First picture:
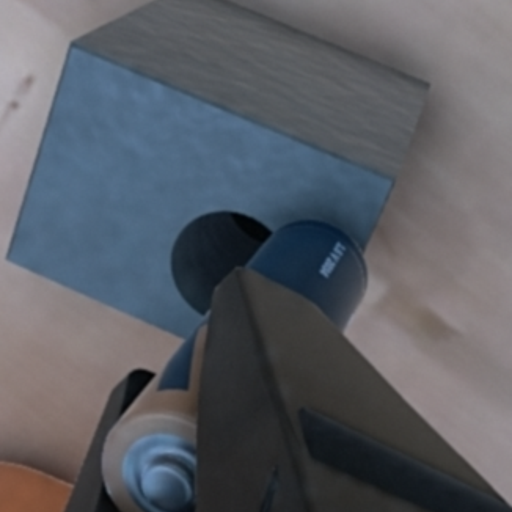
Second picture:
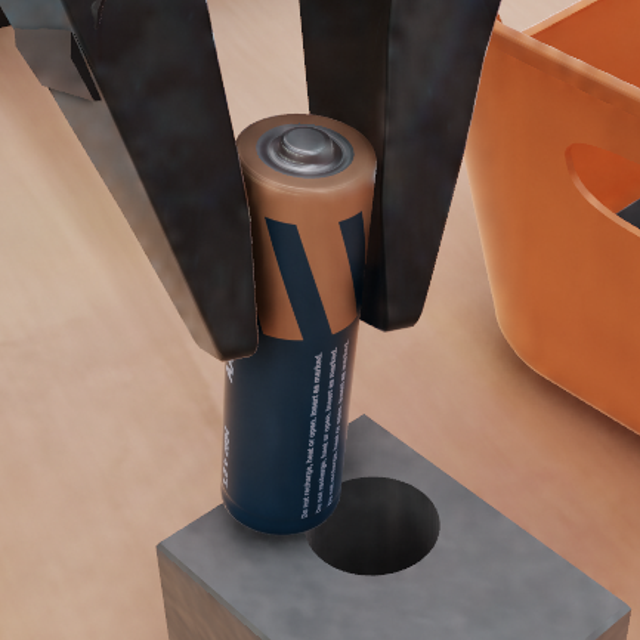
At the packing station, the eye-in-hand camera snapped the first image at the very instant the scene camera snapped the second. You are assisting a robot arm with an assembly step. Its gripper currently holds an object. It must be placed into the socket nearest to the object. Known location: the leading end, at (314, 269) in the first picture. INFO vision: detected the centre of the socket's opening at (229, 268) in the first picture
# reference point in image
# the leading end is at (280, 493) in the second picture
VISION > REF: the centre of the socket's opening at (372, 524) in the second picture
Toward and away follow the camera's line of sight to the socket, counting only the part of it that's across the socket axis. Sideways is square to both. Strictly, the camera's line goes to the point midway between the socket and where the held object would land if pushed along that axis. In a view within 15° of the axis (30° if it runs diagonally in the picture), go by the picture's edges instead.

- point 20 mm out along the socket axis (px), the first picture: (187, 332)
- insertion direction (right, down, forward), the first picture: [0.23, -0.31, 0.92]
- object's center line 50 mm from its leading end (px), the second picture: (306, 141)
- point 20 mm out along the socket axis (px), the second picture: (371, 399)
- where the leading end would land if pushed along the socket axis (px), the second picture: (280, 501)
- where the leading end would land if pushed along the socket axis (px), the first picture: (316, 266)
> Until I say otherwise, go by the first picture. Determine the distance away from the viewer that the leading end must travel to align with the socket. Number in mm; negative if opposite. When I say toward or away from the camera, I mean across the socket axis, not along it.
+6.5
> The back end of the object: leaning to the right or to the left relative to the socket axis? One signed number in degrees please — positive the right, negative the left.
-4
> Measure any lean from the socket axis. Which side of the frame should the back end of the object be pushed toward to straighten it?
Right
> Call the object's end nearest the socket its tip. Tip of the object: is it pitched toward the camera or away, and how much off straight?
Toward, 4°
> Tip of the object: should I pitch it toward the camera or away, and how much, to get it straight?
Away, 4°
